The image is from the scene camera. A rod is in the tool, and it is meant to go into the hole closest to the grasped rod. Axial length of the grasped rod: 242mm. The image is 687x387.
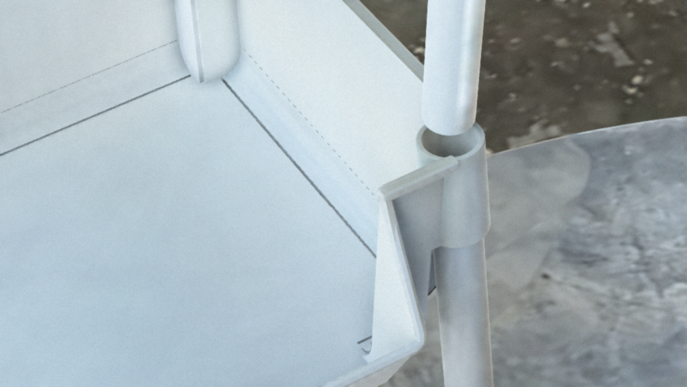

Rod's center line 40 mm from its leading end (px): [456, 6]
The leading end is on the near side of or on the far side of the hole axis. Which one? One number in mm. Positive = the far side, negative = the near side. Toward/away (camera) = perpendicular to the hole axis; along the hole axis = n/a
4.6
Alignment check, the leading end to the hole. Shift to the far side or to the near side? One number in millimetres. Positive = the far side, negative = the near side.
-4.6
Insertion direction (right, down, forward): [0.09, 0.73, 0.67]
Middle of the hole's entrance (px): [450, 137]
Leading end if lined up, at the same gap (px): [449, 127]
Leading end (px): [448, 116]
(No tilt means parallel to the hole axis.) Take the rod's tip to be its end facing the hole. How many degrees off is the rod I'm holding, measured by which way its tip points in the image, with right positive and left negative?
-6°
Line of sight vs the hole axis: 49°
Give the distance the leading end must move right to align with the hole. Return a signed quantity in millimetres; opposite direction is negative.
0.0
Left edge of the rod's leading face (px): [421, 116]
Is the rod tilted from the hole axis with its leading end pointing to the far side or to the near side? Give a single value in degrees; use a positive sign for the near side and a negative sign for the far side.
-6
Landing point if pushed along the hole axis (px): [449, 126]
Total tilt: 9°
